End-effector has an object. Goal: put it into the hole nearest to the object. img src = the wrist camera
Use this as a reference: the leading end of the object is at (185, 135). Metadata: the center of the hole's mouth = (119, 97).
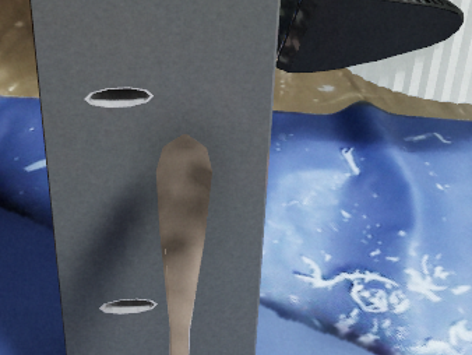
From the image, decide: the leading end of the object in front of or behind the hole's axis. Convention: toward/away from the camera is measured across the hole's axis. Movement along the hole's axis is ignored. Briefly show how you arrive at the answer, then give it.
Leading end at (185, 135), hole at (119, 97)
Gap along the axis ≈ 10.6 mm
Pushed straight in, it lands at (179, 102)
Its miss has a component of 13.3 px away from the viewer
Scale that way ≈ 4.62 px/mm
Offset = 13.3 / 4.62 = 2.9 mm
Final answer: behind

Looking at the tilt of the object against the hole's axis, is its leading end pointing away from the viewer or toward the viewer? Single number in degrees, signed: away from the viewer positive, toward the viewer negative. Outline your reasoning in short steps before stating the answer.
Leading end at (185, 135)
30 mm back along its center line: (182, 265)
If it were straight, that would be at (205, 247)
The difference has a component of 17.4 px away from the viewer
At about 4.8 px/mm, that's 17.4 / 4.8 = 3.6 mm
Its tail end leans asin(3.6 / 30) = 7° that way, so its leading end points toward the viewer
Final answer: -7

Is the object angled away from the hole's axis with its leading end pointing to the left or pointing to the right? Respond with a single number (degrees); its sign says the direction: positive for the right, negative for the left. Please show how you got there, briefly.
Leading end at (185, 135)
30 mm back along its center line: (182, 265)
If it were straight, that would be at (205, 247)
The difference has a component of 24.9 px to the left
At about 6.45 px/mm, that's 24.9 / 6.45 = 3.9 mm
Its tail end leans asin(3.9 / 30) = 7° that way, so its leading end points to the right
Final answer: 7
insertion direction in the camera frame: [-0.12, -0.64, 0.76]
